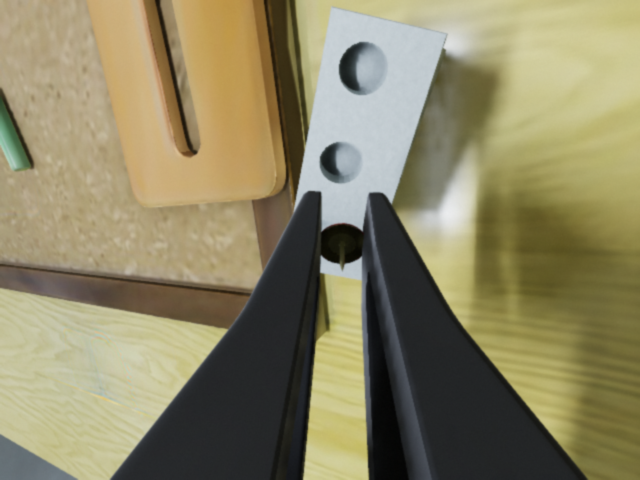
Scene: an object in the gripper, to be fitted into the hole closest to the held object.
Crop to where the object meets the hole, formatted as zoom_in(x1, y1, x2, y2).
zoom_in(260, 90, 460, 290)
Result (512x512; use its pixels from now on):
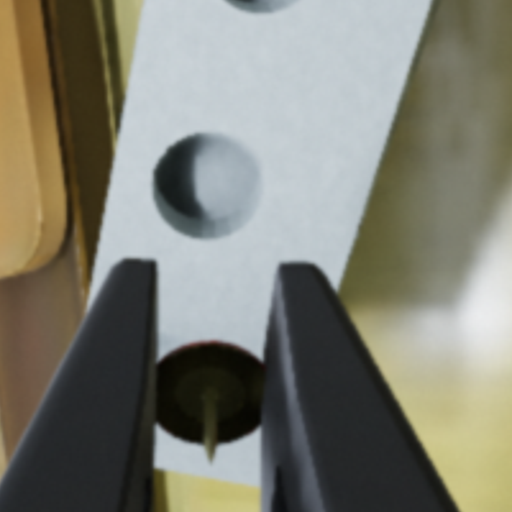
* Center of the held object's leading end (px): (209, 379)
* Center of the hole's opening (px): (207, 187)
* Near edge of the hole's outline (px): (205, 132)
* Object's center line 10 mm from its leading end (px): (210, 456)
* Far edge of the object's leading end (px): (211, 424)
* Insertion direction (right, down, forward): [0.03, -0.50, 0.87]
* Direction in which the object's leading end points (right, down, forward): [0.04, -0.61, 0.79]
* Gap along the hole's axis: 34 mm
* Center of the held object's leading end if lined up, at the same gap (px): (213, 318)
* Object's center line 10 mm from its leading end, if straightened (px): (211, 443)
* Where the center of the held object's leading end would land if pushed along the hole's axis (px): (204, 235)

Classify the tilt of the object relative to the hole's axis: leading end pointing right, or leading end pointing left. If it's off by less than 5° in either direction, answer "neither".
neither

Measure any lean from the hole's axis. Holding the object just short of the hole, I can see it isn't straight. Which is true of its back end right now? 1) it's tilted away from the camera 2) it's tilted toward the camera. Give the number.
1

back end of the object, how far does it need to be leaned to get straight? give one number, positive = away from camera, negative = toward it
-8°

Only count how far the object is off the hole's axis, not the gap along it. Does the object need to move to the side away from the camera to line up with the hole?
No
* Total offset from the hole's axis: 6 mm
